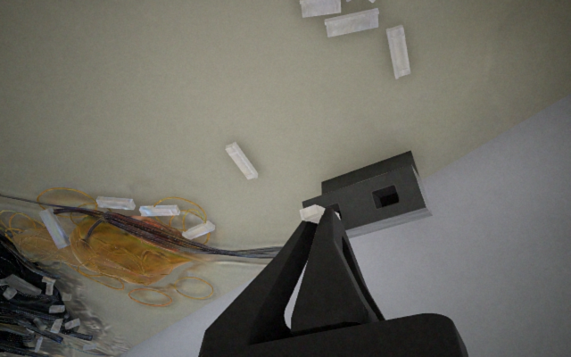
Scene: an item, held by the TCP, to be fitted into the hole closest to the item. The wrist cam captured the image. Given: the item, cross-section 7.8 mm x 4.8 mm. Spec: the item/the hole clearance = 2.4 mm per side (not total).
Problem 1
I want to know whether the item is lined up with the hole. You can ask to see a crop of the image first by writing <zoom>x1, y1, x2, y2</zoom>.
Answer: <zoom>280, 180, 380, 280</zoom>
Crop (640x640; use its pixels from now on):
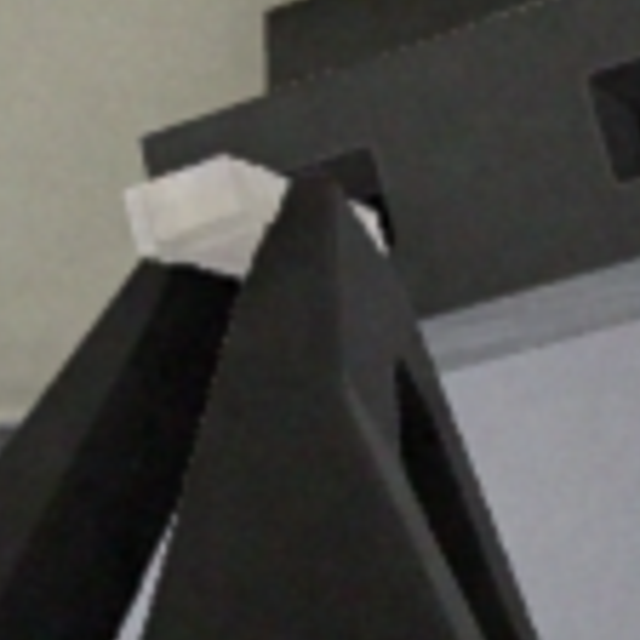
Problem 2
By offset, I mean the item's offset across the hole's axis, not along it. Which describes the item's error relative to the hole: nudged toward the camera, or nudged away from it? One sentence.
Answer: It's nudged toward the camera.
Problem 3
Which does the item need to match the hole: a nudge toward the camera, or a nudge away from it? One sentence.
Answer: It needs a nudge away from the camera.
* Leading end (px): [339, 254]
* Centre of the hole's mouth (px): [317, 217]
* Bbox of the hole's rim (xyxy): [240, 144, 398, 290]
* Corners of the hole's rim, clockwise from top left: [240, 186], [370, 144], [398, 250], [265, 290]
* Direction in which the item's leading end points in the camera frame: [0.46, 0.21, 0.87]
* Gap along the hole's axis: 16 mm
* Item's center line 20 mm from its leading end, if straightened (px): [243, 221]
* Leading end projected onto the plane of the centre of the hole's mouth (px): [405, 276]
